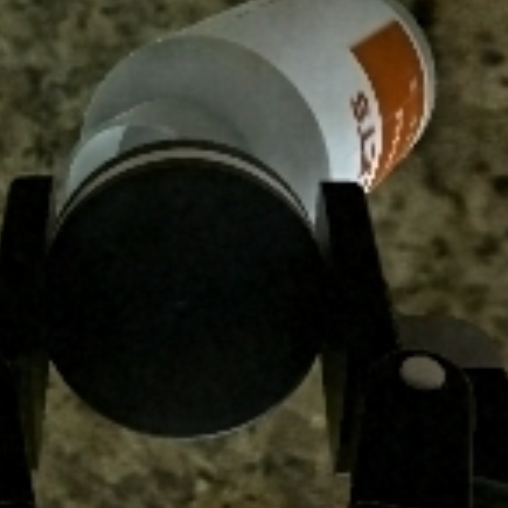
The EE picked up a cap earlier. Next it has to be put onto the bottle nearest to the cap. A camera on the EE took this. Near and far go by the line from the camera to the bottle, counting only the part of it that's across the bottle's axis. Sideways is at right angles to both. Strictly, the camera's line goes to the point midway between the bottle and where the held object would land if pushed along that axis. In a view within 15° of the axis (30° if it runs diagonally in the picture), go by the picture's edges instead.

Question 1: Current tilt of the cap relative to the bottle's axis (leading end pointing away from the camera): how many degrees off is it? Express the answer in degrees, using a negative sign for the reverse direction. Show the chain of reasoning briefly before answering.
Leading end at [183, 268]
10 mm back along its center line: [184, 296]
If it were straight, that would be at [152, 294]
The difference has a component of 20.5 px nearer to the camera
At about 5.93 px/mm, that's 20.5 / 5.93 = 3.5 mm
Its rear end leans asin(3.5 / 10) = 20° that way, so its leading end points further from the camera
Final answer: 20
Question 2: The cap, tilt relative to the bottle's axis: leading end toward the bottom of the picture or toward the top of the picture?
Up
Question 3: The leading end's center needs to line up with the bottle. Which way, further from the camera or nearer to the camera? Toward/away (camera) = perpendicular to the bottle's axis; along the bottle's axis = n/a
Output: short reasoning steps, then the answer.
Leading end at [183, 268], bottle at [140, 209]
Gap along the axis ≈ 20.3 mm
Pushed straight on, it lands at [238, 222]
Its miss has a component of 70.9 px nearer to the camera
Scale that way ≈ 5.12 px/mm
Offset = 70.9 / 5.12 = 13.8 mm
Final answer: Further
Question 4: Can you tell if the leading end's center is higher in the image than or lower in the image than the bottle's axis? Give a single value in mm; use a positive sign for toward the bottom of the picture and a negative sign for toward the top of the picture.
11.3
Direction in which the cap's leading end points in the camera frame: [-0.02, -0.19, 0.98]
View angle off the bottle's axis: 34 degrees
